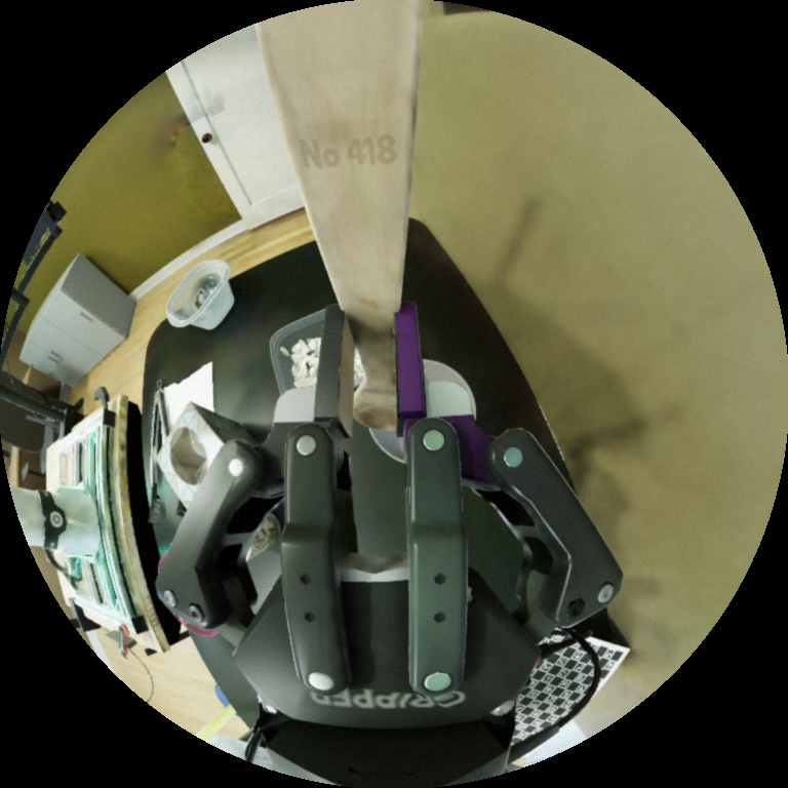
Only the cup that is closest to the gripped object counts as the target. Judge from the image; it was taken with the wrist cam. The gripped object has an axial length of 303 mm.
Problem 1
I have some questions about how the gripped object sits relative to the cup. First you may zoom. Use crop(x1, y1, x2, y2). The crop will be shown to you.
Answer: crop(150, 260, 480, 590)
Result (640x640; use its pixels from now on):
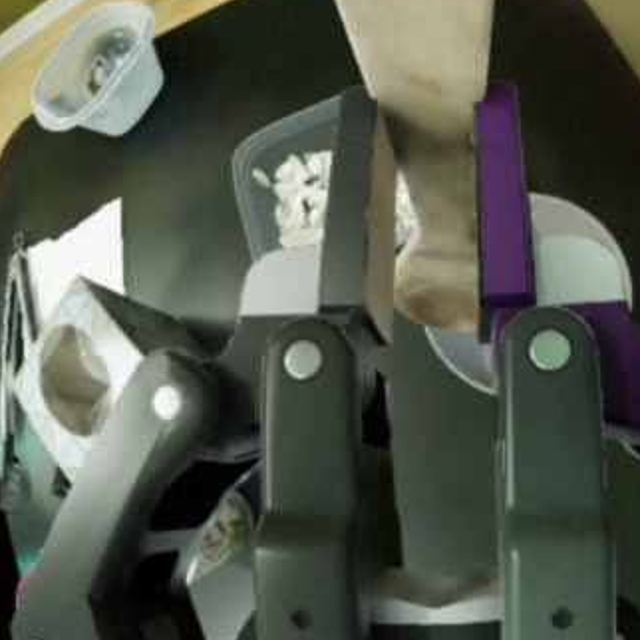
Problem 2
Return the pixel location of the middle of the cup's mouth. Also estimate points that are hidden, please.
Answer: (526, 290)
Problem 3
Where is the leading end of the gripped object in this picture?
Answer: (455, 324)
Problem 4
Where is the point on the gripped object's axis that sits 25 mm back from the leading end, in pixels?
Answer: (453, 312)
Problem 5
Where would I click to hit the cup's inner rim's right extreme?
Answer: (628, 288)
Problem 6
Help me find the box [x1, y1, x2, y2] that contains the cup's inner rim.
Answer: [423, 196, 628, 394]
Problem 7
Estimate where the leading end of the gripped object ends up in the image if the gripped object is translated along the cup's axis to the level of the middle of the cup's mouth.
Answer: (456, 325)
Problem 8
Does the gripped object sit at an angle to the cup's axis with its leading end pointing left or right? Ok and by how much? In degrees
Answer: 4° left
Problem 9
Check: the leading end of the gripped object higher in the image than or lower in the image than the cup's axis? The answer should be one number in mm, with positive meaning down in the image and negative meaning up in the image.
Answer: 15.5
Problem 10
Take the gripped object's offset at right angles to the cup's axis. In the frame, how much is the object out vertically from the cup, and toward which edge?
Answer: 15.5 mm, toward the bottom edge
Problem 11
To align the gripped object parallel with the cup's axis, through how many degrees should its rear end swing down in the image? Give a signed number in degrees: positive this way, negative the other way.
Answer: -1
